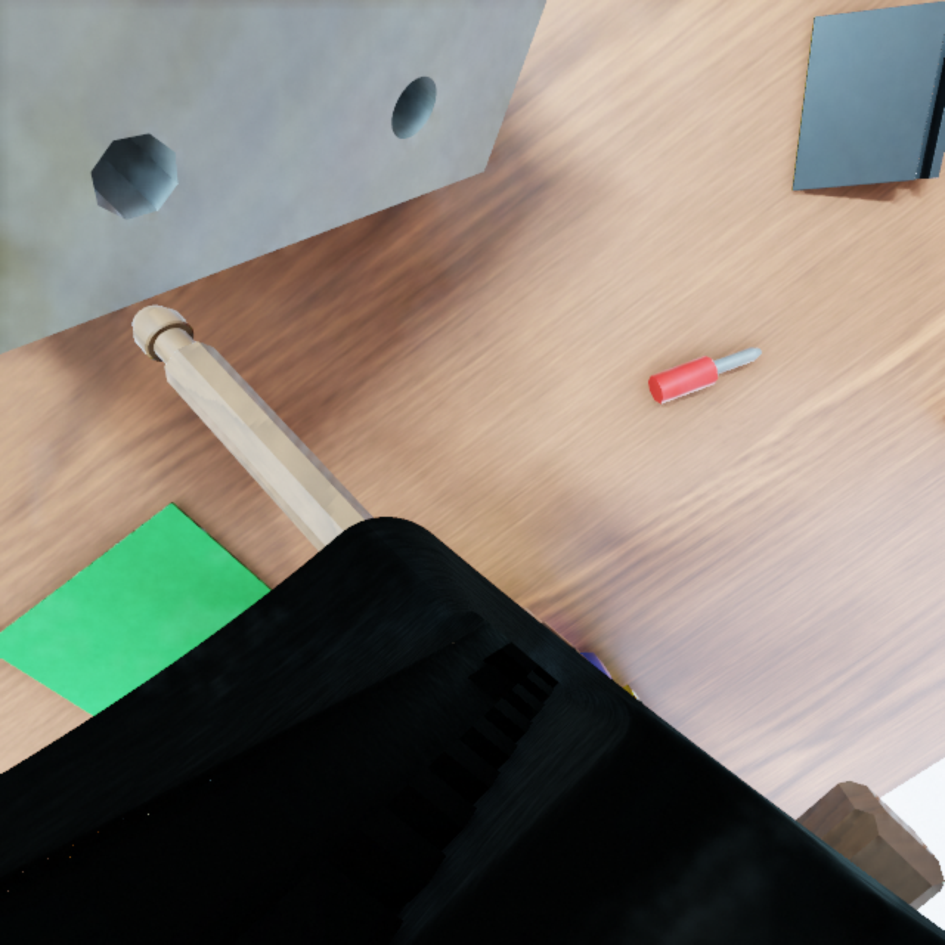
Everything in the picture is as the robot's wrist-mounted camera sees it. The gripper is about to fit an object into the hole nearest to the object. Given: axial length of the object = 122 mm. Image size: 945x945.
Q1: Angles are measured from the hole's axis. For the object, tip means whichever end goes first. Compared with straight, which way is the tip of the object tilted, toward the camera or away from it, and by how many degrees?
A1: Away from the camera, 6°

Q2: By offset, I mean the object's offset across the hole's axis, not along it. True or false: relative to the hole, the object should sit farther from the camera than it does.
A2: False

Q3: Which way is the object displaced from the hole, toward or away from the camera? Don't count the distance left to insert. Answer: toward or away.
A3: away

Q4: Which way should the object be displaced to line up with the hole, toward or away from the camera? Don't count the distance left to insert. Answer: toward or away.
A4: toward

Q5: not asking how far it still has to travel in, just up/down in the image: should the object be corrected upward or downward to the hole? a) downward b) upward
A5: b
